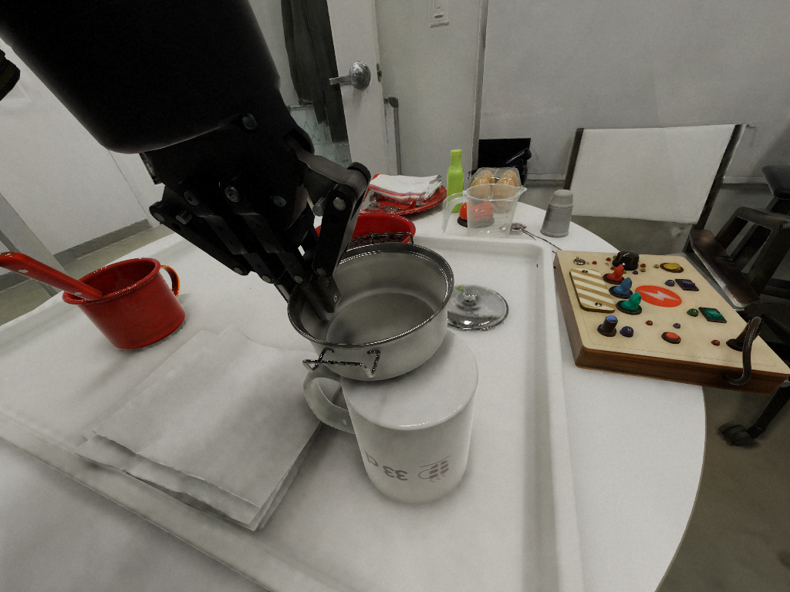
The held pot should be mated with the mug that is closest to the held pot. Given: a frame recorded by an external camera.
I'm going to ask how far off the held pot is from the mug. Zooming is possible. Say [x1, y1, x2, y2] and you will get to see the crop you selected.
[260, 190, 530, 460]
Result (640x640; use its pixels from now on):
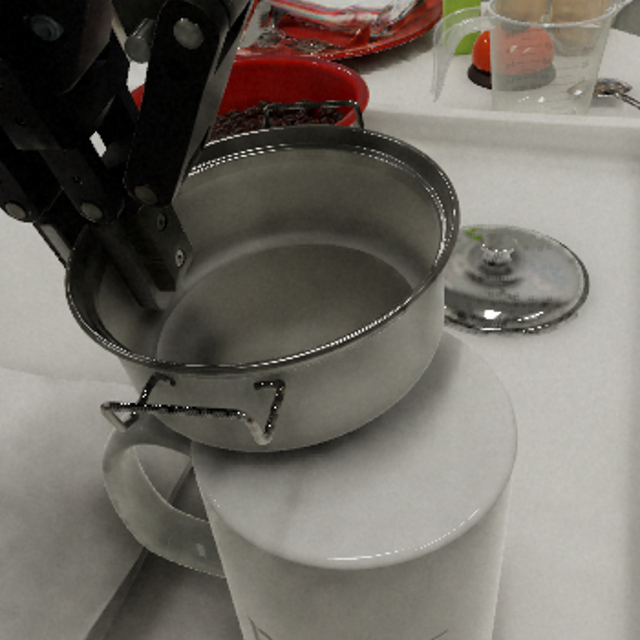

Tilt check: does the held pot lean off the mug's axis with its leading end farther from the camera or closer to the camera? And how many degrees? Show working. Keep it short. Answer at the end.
If it were straight, the held pot would be seen about 48° from end-on
It's seen about 47° from end-on
Its rear end leans 48 - 47 = 1° closer to the camera, so its leading end points farther from the camera
Final answer: farther, 1 degree

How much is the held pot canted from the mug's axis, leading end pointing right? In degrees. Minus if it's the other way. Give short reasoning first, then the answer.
Leading end at [287, 329]
30 mm back along its center line: [266, 248]
If it were straight, that would be at [275, 244]
The difference has a component of 9.2 px left
At about 3.82 px/mm, that's 9.2 / 3.82 = 2.4 mm
Its rear end leans asin(2.4 / 30) = 5° that way, so its leading end points right
Final answer: 5

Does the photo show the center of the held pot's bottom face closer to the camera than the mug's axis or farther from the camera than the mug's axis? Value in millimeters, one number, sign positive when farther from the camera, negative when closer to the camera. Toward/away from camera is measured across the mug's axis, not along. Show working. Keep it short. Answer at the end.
Leading end at [287, 329], mug at [350, 412]
Gap along the axis ≈ 3.6 mm
Pushed straight on, it lands at [289, 338]
Its miss has a component of 81.2 px farther from the camera
Scale that way ≈ 2.64 px/mm
Offset = 81.2 / 2.64 = 30.8 mm
Final answer: 30.8

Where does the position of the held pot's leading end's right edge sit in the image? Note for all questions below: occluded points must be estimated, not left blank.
[433, 302]

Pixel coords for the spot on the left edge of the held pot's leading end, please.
[143, 355]

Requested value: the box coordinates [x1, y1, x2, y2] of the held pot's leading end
[142, 238, 437, 454]

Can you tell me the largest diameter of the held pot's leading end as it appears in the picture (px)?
301 px

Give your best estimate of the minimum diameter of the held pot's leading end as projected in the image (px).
207 px

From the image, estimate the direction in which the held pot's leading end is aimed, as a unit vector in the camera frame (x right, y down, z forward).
[0.16, 0.77, 0.61]

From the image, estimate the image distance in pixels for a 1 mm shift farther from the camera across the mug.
3.0

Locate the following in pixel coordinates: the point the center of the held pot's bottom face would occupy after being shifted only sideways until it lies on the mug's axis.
[350, 403]
